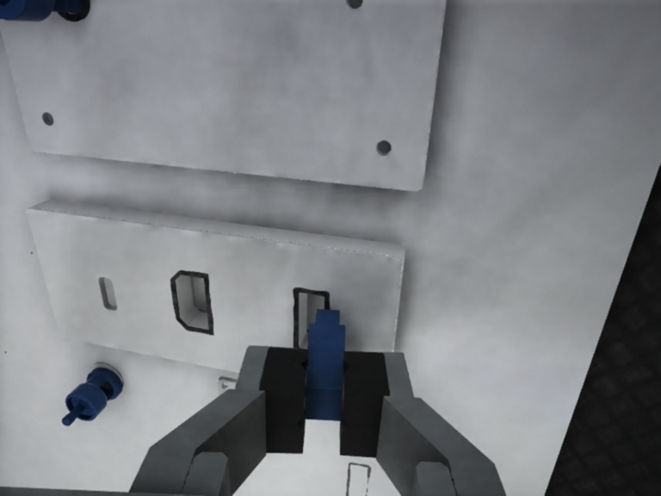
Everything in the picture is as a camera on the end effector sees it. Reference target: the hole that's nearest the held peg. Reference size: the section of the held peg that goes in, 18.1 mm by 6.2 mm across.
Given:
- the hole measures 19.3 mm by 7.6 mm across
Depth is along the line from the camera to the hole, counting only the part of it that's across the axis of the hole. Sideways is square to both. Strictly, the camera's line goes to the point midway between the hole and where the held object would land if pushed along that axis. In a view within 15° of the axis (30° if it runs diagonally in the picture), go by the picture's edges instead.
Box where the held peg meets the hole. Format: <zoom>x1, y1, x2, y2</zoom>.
<zoom>220, 240, 420, 440</zoom>
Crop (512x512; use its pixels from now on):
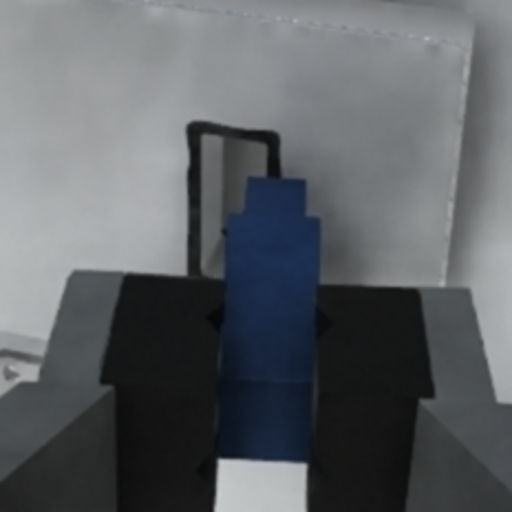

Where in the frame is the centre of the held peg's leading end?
(273, 247)

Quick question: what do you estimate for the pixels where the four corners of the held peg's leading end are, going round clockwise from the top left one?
(247, 175), (306, 178), (297, 315), (242, 312)

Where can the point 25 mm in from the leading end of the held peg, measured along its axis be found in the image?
(264, 418)

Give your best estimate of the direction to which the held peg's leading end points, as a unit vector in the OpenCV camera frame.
[0.02, -0.43, 0.90]

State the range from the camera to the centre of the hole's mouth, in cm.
13.0 cm

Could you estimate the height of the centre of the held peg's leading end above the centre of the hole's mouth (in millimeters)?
2 mm

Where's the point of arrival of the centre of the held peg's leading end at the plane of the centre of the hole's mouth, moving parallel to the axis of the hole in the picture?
(278, 236)

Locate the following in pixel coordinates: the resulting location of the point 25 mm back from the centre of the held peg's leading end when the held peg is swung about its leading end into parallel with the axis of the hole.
(205, 410)

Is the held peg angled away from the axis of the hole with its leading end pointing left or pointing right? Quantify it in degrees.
left, 12°

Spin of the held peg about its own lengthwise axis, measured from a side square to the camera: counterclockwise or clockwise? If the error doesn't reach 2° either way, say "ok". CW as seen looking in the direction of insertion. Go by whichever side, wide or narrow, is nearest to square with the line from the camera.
ok

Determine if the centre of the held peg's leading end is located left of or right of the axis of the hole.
right

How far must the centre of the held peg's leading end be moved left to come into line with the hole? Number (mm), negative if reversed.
6

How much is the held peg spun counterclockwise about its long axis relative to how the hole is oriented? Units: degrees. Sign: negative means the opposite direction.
0

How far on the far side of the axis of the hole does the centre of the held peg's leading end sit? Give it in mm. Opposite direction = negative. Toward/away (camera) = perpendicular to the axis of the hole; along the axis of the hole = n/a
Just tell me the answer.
0

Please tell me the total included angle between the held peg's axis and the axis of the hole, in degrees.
12°
